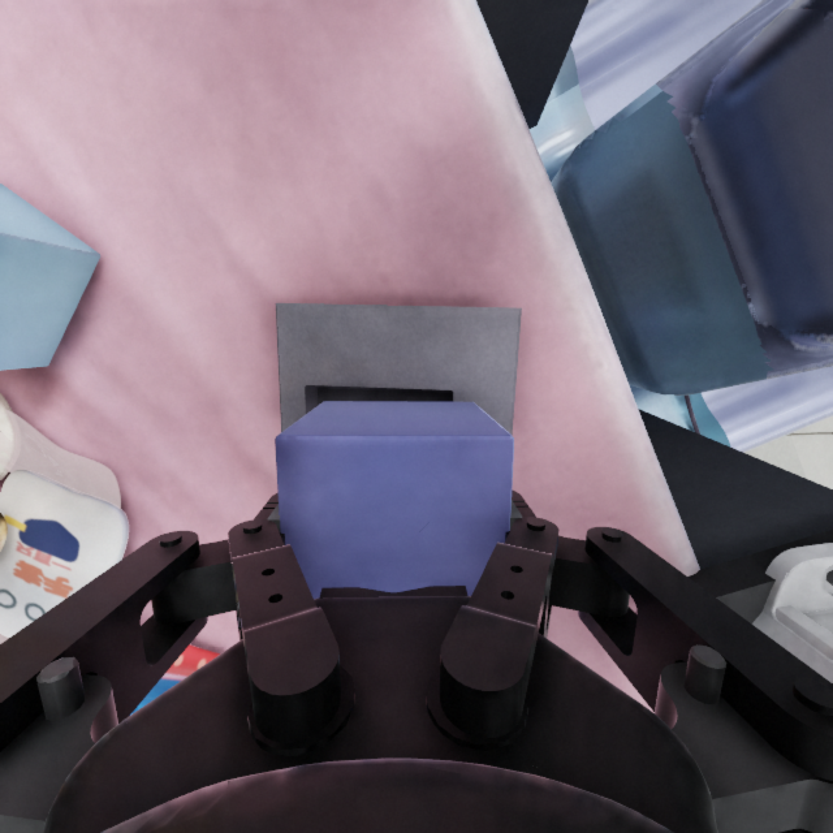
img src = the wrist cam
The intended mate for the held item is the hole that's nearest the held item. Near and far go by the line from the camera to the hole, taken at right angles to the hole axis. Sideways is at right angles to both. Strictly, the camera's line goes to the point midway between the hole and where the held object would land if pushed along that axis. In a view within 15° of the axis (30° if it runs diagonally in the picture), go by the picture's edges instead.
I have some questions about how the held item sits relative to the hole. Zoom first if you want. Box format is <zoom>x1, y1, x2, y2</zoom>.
<zoom>220, 280, 570, 630</zoom>
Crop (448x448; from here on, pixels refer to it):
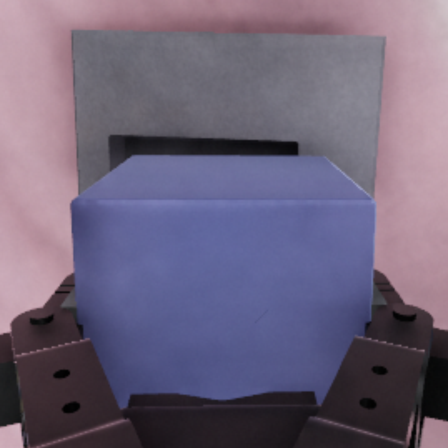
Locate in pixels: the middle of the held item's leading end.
(229, 254)
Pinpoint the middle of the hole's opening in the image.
(201, 235)
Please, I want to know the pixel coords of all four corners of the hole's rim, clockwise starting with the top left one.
(108, 134), (298, 141), (290, 332), (114, 320)
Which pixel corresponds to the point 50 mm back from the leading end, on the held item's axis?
(226, 317)
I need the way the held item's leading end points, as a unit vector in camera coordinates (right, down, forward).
[-0.03, -0.18, 0.98]
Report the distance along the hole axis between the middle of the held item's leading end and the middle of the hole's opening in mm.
6 mm
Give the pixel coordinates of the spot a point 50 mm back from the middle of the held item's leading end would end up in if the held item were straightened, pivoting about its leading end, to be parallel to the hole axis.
(204, 322)
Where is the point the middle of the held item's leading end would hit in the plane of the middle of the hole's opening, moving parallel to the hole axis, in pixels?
(231, 248)
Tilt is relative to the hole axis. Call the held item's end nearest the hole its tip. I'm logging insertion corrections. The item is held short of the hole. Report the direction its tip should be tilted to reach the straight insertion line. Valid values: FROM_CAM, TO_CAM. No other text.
TO_CAM
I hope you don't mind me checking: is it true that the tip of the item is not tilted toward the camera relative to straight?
Yes
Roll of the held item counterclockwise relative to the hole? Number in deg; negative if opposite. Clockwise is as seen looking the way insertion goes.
1
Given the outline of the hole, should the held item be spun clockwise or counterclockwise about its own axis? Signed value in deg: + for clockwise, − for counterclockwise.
1
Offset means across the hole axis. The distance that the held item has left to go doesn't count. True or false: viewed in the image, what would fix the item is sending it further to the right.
False
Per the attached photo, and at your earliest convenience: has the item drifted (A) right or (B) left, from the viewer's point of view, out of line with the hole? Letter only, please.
A
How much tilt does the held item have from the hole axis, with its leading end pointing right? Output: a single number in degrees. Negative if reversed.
-5
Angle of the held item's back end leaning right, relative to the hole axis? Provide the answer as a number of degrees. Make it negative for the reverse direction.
5
